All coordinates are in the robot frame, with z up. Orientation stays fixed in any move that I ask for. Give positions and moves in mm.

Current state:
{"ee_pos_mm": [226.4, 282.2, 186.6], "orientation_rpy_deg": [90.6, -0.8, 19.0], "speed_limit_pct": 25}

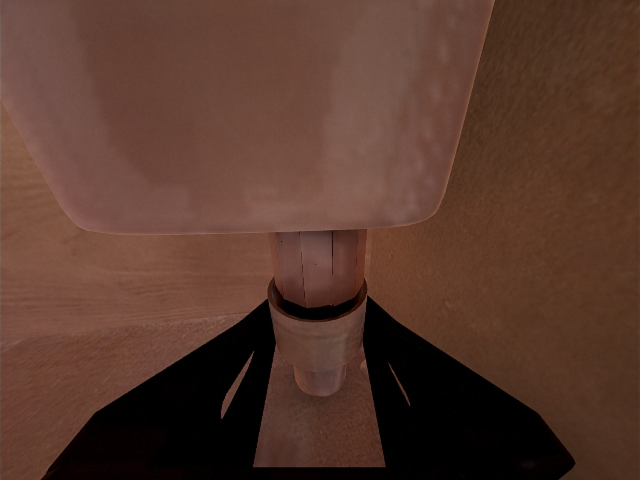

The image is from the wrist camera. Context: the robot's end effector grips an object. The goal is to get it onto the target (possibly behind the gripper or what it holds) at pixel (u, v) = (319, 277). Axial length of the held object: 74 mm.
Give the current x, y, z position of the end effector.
[226.4, 282.2, 186.6]
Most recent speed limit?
25%
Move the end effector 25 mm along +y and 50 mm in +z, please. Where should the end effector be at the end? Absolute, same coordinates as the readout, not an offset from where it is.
[226.4, 307.2, 236.6]
